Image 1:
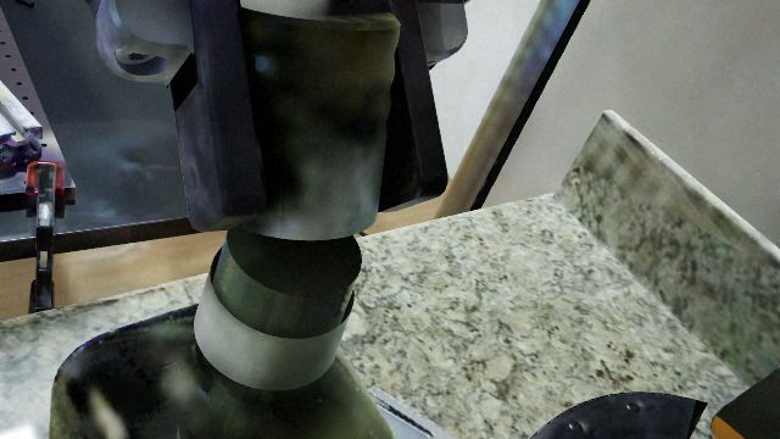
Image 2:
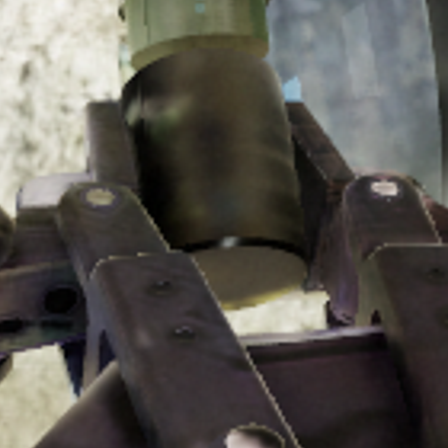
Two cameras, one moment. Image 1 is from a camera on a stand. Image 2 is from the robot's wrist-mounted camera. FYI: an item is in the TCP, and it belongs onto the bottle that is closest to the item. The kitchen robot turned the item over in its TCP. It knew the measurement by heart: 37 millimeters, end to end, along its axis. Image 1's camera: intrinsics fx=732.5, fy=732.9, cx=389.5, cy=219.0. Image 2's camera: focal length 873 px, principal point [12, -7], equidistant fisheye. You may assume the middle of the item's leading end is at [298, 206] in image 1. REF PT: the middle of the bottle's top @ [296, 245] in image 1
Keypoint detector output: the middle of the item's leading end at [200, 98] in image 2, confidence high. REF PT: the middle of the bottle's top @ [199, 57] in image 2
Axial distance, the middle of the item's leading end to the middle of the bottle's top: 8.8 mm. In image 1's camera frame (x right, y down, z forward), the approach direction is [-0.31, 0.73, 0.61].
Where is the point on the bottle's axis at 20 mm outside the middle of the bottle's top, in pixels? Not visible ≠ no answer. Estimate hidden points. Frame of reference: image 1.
[322, 168]
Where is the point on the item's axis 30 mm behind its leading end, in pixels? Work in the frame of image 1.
[310, 50]
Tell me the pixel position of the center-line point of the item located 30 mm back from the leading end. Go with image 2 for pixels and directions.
[216, 243]
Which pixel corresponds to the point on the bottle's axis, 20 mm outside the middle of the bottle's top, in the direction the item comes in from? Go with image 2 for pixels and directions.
[208, 159]
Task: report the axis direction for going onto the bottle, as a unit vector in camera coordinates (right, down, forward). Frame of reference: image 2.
[-0.02, -0.93, 0.37]
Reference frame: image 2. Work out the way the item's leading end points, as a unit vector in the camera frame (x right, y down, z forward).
[0.03, -0.75, 0.67]
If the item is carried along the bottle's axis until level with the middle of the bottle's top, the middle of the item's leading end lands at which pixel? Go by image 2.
[196, 53]
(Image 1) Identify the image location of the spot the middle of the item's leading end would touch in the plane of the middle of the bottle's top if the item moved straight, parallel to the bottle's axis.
[287, 238]
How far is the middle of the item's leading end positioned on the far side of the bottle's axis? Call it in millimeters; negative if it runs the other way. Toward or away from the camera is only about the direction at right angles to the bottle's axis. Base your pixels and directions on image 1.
1.3
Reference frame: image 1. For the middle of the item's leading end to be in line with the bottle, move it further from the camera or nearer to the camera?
nearer
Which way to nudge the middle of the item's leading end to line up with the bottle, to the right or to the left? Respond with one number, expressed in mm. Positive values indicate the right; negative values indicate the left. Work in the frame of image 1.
2.0
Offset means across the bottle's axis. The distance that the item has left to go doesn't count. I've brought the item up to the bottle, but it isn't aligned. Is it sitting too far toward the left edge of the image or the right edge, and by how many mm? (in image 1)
The left edge, 2.0 mm
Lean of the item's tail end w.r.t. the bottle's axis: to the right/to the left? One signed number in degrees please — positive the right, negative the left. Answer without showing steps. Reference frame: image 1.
-13
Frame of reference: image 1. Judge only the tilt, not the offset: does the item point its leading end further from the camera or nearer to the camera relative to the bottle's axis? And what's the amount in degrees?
nearer, 16 deg
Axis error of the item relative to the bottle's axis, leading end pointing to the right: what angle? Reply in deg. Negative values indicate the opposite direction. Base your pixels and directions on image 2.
-2
